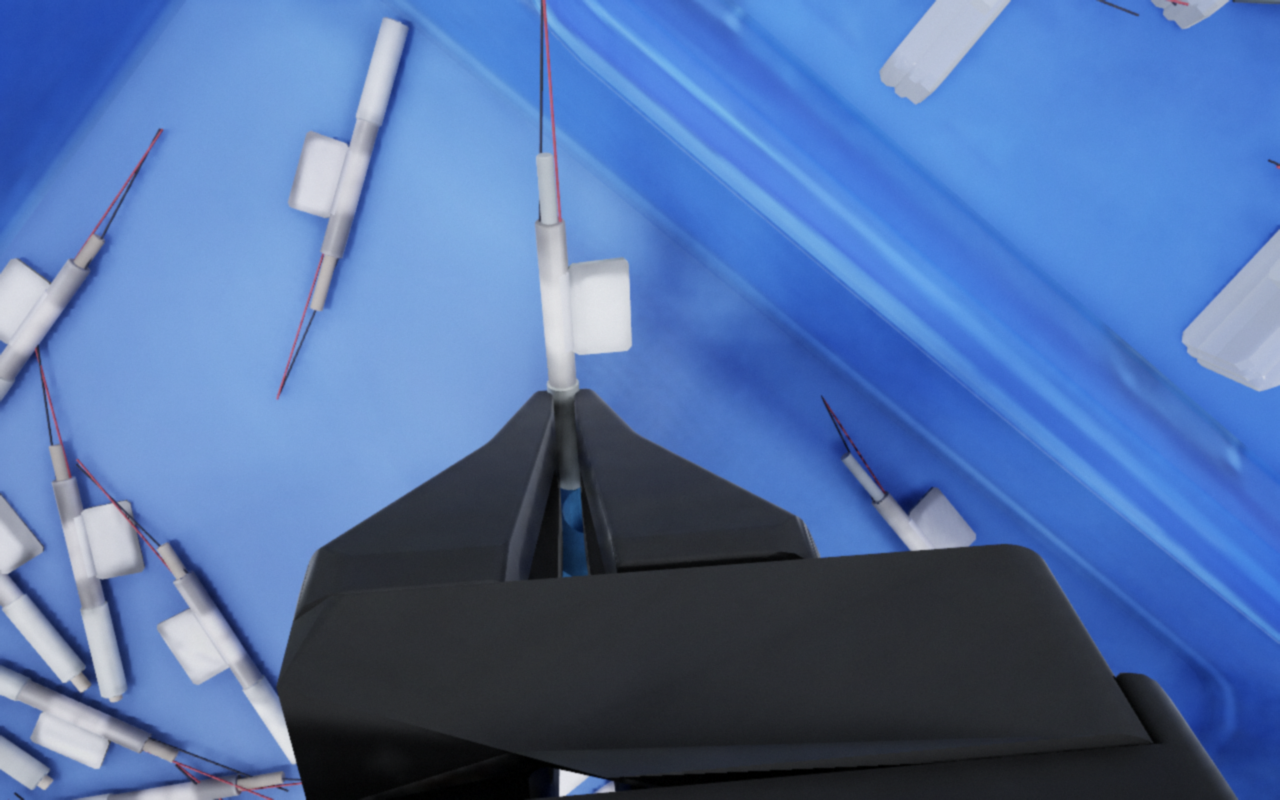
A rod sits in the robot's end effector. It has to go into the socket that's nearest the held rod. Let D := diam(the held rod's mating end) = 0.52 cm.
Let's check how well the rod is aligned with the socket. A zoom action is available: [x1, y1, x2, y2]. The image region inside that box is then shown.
[490, 320, 750, 580]
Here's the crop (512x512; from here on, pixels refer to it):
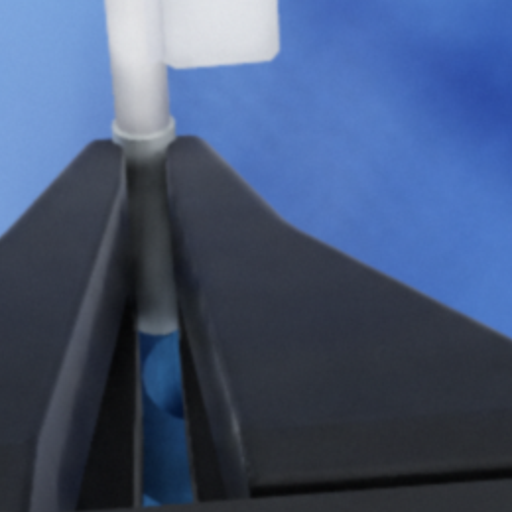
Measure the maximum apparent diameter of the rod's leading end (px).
59 px
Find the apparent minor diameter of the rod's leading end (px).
35 px
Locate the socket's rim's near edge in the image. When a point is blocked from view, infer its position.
(209, 422)
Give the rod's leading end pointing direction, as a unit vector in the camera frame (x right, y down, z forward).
[0.03, 0.85, 0.53]
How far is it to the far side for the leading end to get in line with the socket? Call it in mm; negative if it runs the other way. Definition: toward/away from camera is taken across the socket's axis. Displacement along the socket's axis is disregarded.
-3.3
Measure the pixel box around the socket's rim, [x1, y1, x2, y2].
[143, 323, 267, 422]
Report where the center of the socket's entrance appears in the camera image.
(205, 371)
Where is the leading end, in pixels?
(158, 319)
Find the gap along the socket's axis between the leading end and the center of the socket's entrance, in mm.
3.6 mm
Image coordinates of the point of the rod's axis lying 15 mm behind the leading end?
(147, 175)
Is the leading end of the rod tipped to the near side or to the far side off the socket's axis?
Near side
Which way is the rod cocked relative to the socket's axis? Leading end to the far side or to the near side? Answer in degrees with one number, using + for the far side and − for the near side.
-13
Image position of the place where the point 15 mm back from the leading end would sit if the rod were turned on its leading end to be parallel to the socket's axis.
(149, 200)
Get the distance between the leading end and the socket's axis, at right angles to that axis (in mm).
5.0 mm
